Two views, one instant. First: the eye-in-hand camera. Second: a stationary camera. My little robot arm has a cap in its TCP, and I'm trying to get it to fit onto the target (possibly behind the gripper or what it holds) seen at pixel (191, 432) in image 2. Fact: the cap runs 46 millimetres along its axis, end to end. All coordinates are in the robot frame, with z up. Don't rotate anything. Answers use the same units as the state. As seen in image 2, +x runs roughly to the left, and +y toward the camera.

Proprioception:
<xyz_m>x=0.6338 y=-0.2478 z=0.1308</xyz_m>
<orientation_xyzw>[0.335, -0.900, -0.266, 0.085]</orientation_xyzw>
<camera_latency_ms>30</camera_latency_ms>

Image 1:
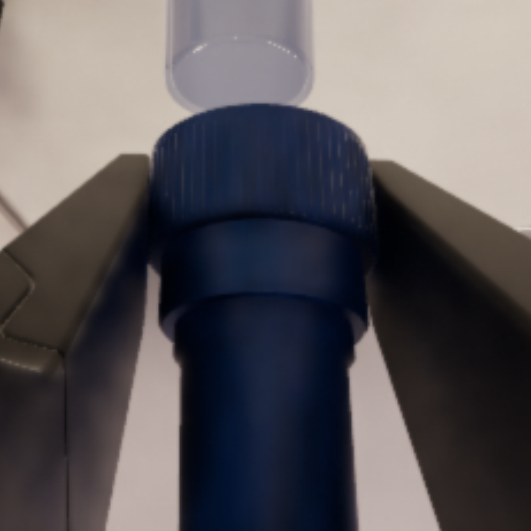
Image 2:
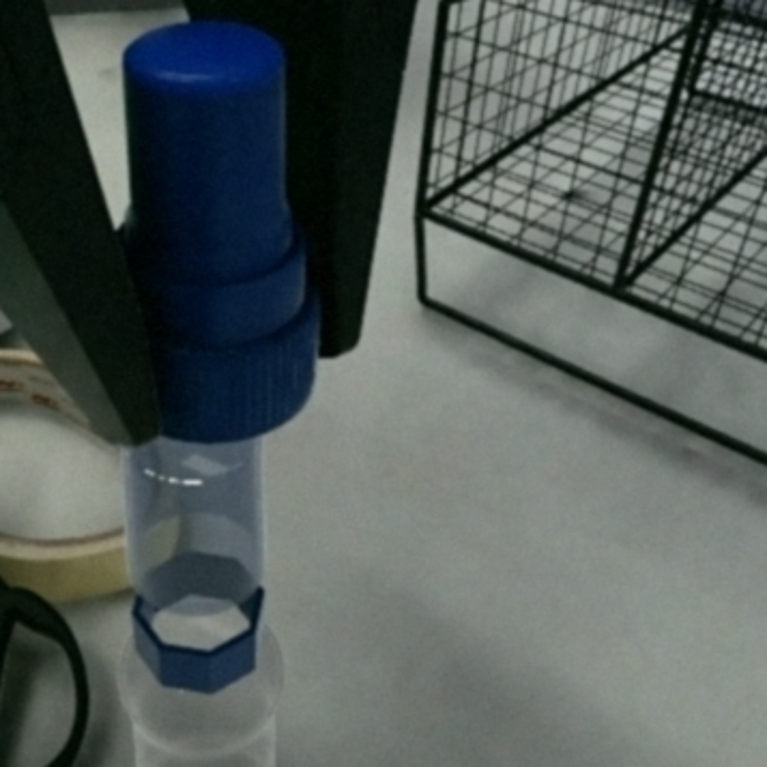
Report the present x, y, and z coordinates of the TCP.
x=0.6338 y=-0.2478 z=0.1308
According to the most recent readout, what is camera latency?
30 ms
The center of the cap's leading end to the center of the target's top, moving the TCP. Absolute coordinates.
x=0.6371 y=-0.2478 z=0.1202
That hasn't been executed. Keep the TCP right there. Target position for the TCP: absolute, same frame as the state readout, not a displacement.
x=0.6338 y=-0.2478 z=0.1308
